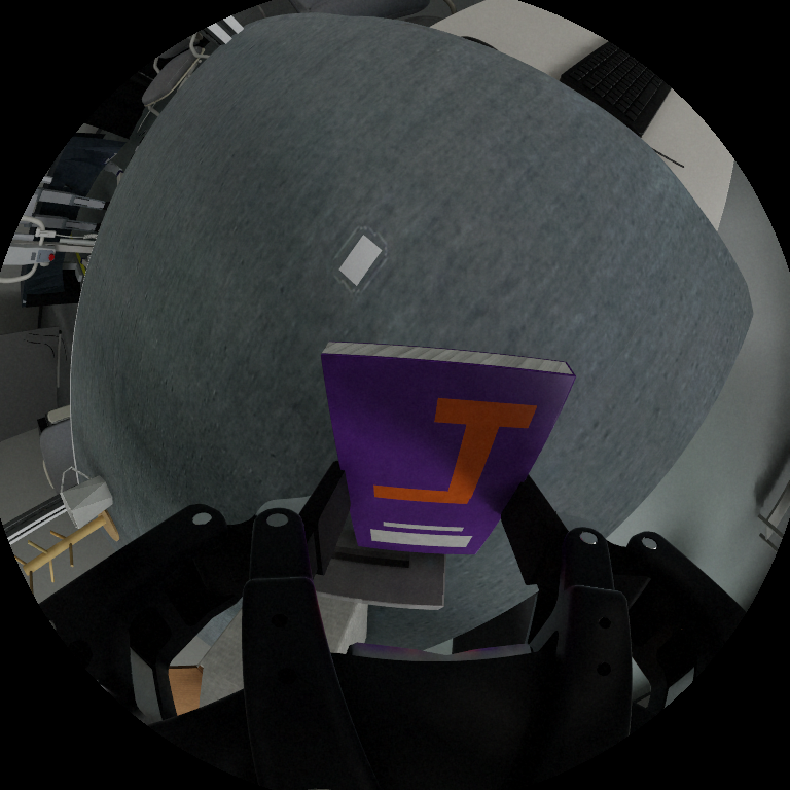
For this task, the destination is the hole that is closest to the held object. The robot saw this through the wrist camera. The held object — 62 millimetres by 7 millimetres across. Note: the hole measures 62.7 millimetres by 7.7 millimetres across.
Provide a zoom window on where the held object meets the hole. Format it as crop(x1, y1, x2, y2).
crop(260, 270, 610, 620)
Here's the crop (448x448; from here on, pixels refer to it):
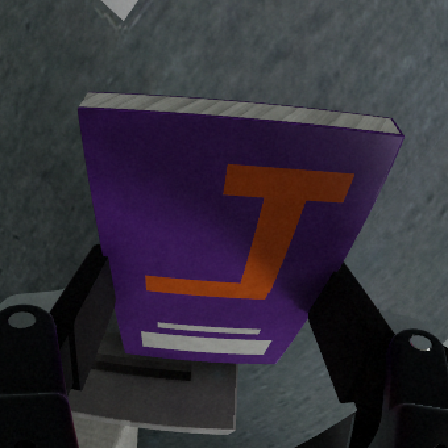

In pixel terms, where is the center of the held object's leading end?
[201, 354]

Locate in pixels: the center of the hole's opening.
[117, 364]

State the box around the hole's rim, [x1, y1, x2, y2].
[47, 344, 192, 381]

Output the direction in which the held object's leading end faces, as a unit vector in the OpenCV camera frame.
[-0.02, 0.79, 0.62]

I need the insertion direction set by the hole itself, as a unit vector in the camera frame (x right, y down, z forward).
[0.02, 0.73, 0.69]

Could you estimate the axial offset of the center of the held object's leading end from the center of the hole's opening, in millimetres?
7.7

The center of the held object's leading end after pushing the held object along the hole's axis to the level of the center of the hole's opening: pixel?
[200, 358]

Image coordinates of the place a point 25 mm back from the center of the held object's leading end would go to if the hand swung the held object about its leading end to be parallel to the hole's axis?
[204, 334]

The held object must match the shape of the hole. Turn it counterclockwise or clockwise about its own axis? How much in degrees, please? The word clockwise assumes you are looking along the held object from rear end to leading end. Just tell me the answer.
0 degrees

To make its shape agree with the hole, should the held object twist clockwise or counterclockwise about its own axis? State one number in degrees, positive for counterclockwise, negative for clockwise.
0

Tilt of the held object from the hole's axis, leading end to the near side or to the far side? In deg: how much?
5 degrees to the near side

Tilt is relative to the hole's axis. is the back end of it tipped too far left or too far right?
right

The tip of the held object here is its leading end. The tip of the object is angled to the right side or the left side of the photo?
It is angled to the left side.

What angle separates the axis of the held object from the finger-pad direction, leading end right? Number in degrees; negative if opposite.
1
